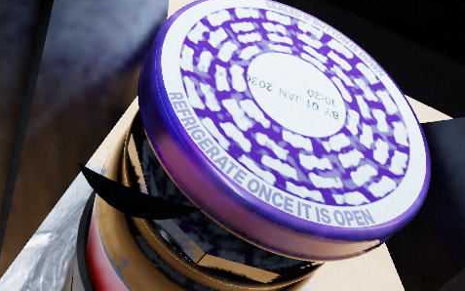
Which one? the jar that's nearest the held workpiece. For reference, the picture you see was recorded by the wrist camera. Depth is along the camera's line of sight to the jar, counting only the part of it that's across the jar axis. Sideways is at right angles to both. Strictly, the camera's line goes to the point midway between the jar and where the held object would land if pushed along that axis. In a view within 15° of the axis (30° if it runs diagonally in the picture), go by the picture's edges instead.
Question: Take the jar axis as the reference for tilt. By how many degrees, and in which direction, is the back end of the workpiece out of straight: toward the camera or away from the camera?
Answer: 4°, away from the camera

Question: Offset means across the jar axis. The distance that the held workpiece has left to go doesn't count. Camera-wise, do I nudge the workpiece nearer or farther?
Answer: nearer

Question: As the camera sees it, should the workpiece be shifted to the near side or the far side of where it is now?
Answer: the near side
